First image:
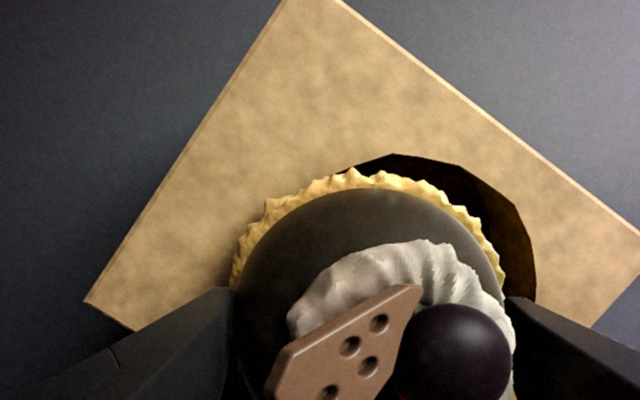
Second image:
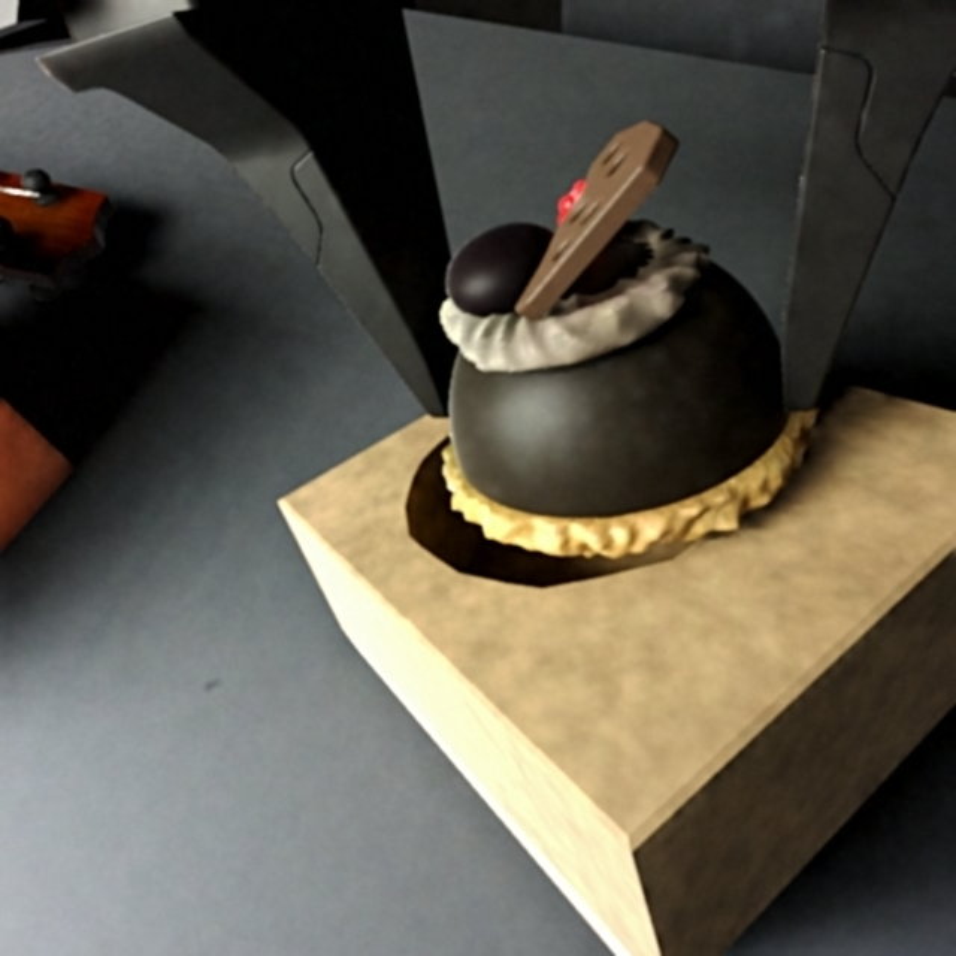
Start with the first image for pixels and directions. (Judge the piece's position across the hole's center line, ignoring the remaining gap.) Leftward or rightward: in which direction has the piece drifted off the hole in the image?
Leftward

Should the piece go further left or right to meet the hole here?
right

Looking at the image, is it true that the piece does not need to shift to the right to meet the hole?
No
